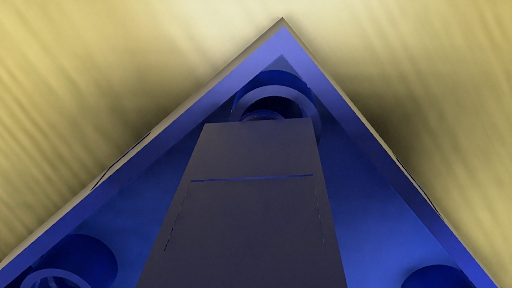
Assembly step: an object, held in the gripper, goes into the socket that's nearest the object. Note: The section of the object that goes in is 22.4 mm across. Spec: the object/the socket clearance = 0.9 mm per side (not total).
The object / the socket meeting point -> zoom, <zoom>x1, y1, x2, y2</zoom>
<zoom>100, 18, 370, 288</zoom>
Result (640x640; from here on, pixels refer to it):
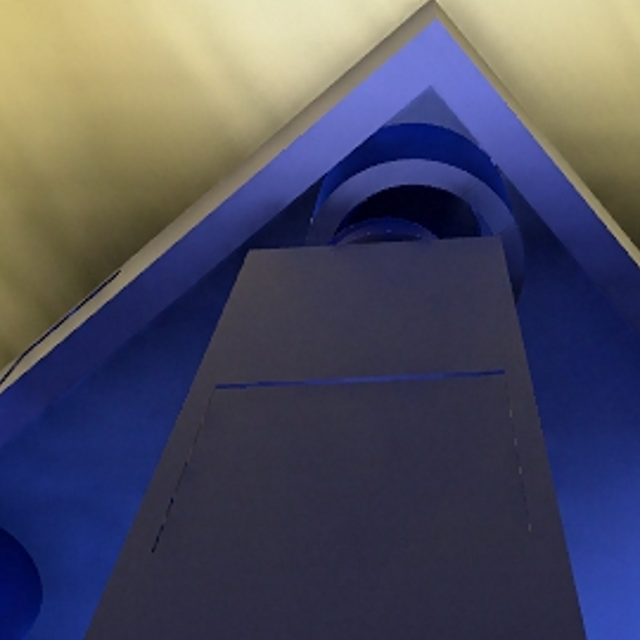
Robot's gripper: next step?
Shift the object 3.7 mm right and 2.1 mm to the near side. Then push it straight in.
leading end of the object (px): [386, 283]
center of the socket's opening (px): [413, 268]
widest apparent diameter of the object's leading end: 143 px
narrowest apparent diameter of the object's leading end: 133 px
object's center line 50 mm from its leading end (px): [374, 459]
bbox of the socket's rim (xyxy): [327, 184, 499, 348]
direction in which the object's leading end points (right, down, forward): [0.04, -0.37, 0.93]
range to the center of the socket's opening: 16.0 cm
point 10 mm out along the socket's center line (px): [413, 292]
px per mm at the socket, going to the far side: 6.7
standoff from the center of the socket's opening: 0.8 mm
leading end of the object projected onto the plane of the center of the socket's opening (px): [386, 281]
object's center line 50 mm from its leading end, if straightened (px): [377, 449]
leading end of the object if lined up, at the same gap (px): [413, 270]
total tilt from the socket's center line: 1.3°
